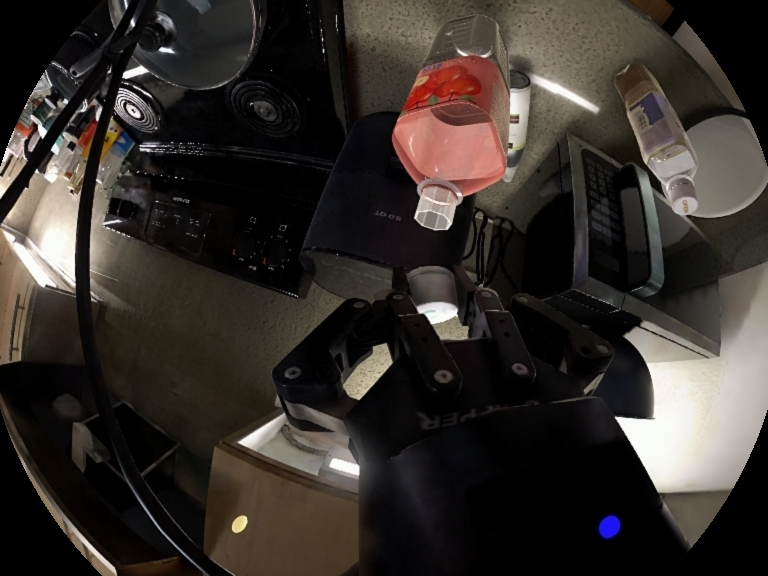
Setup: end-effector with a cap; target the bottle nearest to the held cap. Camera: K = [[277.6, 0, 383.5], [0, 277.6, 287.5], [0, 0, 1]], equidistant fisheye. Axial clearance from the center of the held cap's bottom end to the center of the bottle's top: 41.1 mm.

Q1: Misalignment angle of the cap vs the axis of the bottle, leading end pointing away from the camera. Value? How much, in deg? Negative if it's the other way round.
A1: 17.2
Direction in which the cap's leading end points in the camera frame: [-0.04, -0.86, 0.51]
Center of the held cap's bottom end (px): [428, 280]
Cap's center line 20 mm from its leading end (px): [432, 309]
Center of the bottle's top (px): [432, 220]
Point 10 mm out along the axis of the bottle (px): [429, 233]

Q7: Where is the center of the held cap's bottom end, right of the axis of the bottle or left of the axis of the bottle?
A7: Right

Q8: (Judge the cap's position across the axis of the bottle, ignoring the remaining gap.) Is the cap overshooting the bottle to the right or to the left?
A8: right

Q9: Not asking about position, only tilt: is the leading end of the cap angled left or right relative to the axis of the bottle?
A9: Left

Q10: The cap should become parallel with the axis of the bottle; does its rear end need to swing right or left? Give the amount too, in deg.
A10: Left, 19.0°
